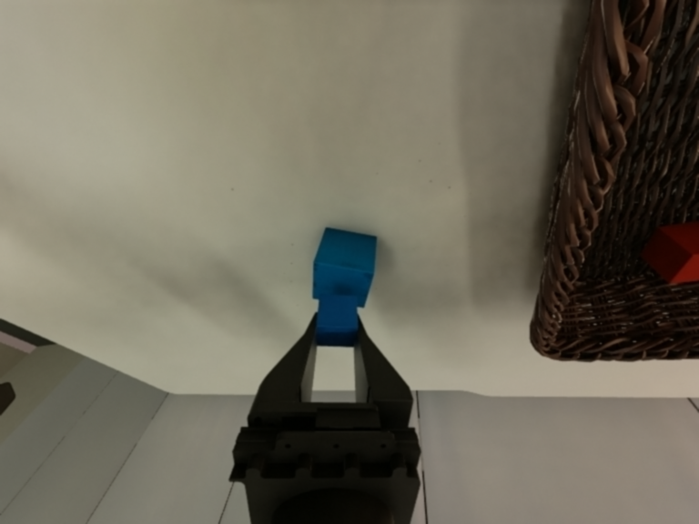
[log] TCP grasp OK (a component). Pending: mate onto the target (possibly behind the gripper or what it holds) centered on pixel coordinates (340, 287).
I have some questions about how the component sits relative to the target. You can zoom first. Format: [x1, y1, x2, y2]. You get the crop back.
[280, 240, 400, 360]
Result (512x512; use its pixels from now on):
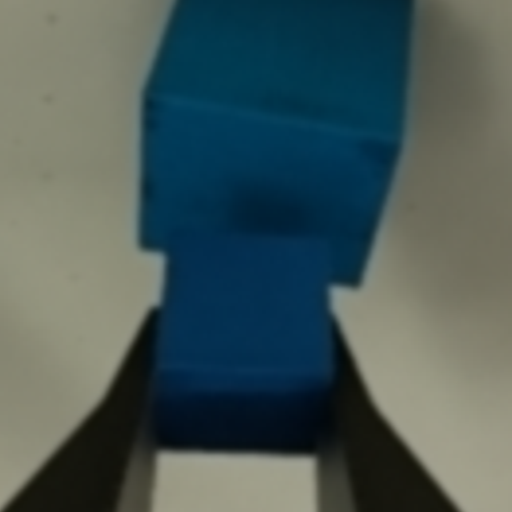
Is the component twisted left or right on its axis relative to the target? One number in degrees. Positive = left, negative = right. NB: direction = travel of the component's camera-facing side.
2
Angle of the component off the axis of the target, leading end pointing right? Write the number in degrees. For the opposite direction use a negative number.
-8
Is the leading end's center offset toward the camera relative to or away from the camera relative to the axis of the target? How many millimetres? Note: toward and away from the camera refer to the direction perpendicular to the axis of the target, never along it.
2.0 mm away
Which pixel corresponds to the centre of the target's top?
(259, 201)
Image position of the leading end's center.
(243, 279)
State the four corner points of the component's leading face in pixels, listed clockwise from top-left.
(167, 227), (328, 236), (311, 325), (166, 318)
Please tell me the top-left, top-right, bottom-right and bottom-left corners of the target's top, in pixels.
(139, 93), (406, 141), (360, 293), (135, 252)
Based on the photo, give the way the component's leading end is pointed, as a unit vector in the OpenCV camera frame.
[-0.01, -0.69, 0.72]
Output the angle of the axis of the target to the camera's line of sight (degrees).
51
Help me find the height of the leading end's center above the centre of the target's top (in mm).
18.1
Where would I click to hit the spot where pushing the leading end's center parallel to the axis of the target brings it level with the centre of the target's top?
(258, 207)
